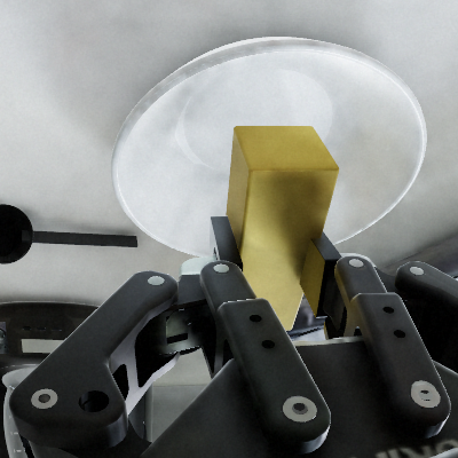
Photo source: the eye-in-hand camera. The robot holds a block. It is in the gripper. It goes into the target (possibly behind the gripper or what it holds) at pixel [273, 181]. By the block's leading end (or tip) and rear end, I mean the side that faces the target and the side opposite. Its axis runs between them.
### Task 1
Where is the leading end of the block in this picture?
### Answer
[260, 217]

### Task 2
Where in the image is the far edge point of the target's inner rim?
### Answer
[285, 256]

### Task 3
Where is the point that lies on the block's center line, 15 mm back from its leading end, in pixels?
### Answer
[267, 243]

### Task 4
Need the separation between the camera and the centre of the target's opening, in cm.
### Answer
18.8 cm

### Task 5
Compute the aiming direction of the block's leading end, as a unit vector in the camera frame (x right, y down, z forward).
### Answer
[-0.02, -0.67, 0.74]

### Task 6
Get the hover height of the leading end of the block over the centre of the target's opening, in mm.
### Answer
16.7

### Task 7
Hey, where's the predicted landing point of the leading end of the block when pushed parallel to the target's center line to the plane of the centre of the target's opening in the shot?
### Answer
[255, 184]

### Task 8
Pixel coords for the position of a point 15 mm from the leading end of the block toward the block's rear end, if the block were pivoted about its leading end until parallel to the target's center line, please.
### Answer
[265, 249]

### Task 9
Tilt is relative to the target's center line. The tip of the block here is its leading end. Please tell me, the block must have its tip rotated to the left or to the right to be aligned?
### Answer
To the right.

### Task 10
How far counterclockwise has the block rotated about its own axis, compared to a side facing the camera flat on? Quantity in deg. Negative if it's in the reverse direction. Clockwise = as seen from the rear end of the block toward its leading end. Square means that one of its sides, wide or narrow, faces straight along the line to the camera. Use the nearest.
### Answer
-18

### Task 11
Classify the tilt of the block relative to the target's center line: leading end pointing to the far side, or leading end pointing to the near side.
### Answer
far side

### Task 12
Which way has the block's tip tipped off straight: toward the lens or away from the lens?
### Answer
Away from the lens, by 13°.
